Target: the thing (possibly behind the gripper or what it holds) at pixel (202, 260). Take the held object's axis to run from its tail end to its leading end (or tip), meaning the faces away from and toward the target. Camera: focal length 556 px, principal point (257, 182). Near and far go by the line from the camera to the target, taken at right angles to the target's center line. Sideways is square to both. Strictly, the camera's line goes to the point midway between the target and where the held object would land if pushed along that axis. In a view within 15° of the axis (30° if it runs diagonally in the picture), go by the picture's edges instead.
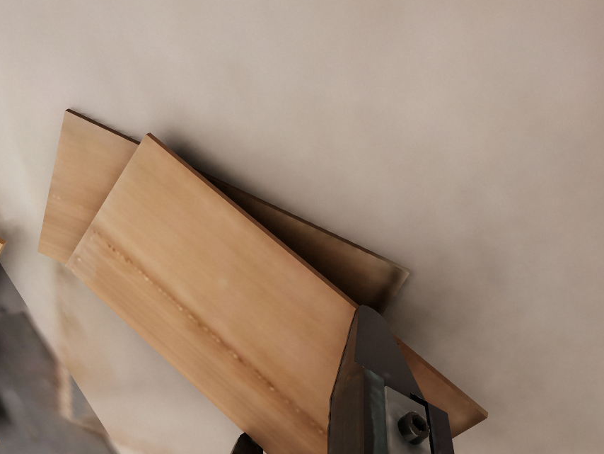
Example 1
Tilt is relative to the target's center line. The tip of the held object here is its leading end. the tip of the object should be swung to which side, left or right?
left

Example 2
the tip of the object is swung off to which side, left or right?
right

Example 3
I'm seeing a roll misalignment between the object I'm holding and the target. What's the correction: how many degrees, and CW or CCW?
9.1° CCW

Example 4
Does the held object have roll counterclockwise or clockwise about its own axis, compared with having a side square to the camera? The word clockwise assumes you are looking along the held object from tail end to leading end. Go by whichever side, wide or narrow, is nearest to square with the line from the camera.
counterclockwise
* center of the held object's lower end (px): (243, 325)
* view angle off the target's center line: 39.6°
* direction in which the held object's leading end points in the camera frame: [0.45, -0.29, 0.84]
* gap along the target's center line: 18 mm
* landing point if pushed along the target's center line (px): (261, 289)
